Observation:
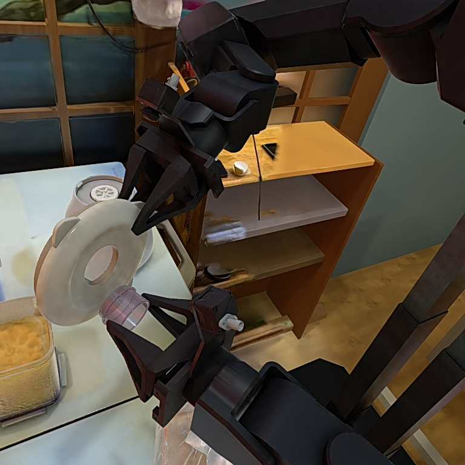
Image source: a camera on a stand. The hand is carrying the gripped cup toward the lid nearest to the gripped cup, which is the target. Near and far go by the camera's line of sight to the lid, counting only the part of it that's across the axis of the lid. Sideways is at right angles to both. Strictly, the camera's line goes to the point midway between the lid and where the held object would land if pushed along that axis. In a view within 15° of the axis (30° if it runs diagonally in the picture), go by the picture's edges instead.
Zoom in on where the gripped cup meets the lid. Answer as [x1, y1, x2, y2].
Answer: [10, 160, 260, 410]
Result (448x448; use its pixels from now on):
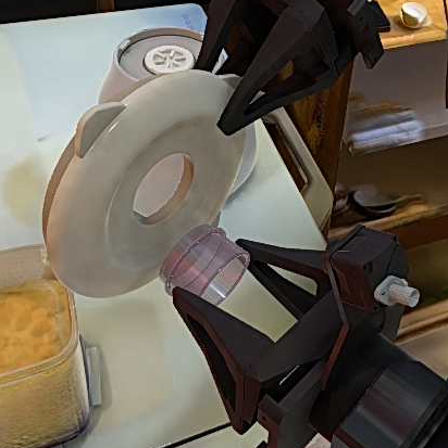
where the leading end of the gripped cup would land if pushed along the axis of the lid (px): (168, 242)
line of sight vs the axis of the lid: 58°
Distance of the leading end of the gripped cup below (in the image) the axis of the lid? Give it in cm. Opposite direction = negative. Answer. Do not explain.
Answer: 2.34
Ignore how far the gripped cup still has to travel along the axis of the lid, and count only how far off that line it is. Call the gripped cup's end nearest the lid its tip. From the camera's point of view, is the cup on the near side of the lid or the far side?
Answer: The far side.
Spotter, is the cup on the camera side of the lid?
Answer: No
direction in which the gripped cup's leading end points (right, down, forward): [-0.80, -0.55, 0.24]
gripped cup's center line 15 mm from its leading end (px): (205, 268)
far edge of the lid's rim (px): (206, 217)
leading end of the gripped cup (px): (185, 253)
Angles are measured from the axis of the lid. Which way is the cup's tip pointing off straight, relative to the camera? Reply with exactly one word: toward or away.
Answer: toward
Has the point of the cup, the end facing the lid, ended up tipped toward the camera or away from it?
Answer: Toward the camera
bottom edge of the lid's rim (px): (122, 265)
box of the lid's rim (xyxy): [105, 120, 229, 267]
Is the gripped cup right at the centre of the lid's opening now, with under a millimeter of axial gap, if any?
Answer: no
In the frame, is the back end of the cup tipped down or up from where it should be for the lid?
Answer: down
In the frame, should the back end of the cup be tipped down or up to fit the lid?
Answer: up
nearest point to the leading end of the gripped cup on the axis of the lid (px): (190, 205)
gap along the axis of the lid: 1.31 cm
